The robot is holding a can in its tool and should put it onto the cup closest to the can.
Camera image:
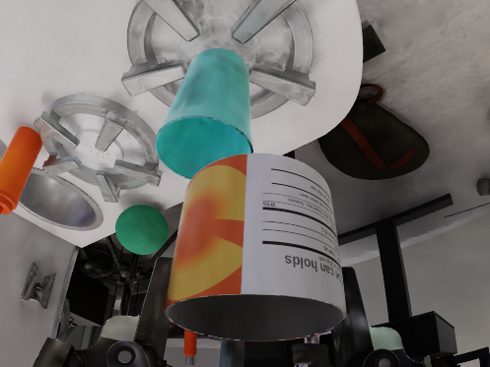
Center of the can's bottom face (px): [257, 203]
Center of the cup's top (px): [203, 153]
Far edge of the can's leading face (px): [249, 238]
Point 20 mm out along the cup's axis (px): [197, 187]
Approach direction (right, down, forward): [0.06, -0.77, 0.64]
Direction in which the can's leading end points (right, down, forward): [0.05, -0.72, 0.69]
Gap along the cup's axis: 23.7 mm
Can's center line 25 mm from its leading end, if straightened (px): [256, 254]
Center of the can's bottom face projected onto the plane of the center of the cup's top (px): [259, 162]
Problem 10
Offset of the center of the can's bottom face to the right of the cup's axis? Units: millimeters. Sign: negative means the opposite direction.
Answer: 27.6
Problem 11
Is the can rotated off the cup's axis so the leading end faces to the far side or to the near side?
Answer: Far side
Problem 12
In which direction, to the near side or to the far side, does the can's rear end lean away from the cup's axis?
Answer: Near side
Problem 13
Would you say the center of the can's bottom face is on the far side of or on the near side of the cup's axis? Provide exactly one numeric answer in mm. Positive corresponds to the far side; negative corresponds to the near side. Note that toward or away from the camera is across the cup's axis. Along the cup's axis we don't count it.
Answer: 2.4
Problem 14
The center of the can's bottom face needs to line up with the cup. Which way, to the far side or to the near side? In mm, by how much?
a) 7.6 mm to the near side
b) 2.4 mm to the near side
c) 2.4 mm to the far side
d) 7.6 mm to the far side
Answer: b
